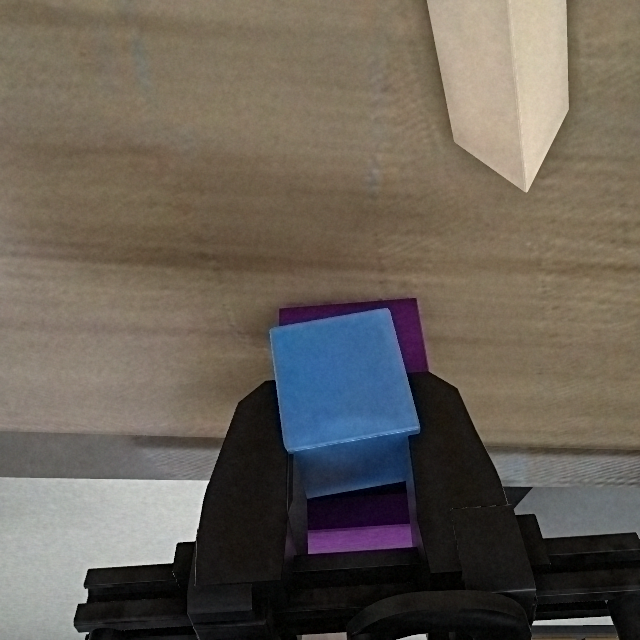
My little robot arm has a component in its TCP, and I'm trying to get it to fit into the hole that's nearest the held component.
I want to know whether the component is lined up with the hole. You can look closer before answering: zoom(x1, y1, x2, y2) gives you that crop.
zoom(230, 320, 490, 580)
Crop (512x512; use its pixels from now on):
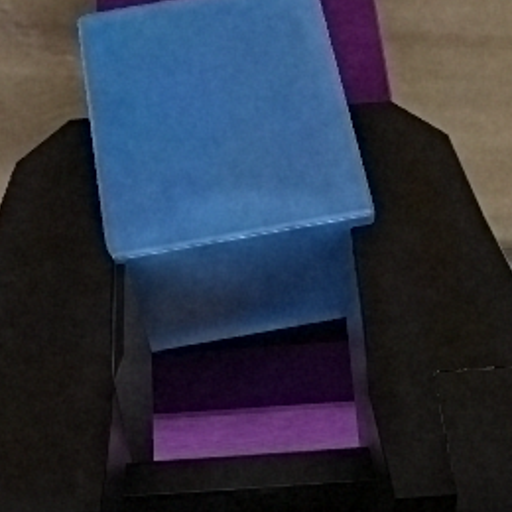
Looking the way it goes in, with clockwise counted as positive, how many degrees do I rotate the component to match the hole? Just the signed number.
+5.9
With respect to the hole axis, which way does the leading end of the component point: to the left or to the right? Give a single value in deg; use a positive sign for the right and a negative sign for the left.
1.0
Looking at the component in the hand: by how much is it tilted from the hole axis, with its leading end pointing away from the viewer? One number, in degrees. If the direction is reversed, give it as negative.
4.1
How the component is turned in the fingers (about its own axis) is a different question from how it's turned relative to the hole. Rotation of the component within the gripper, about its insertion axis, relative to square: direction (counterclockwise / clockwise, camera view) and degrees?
counterclockwise, 6.1°
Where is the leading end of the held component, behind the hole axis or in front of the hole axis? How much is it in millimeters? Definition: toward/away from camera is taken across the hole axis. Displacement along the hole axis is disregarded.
3.6 mm in front
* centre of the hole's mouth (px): (254, 236)
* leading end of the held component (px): (231, 219)
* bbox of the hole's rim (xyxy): [146, 130, 375, 354]
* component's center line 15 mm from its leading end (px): (224, 164)
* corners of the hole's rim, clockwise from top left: (146, 145), (345, 130), (375, 339), (152, 354)
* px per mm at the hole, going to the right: 7.5
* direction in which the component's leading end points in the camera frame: [0.09, 0.56, 0.82]
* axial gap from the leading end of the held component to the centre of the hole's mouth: 11.6 mm
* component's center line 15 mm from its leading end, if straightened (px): (226, 156)
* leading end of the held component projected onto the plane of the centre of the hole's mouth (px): (235, 262)
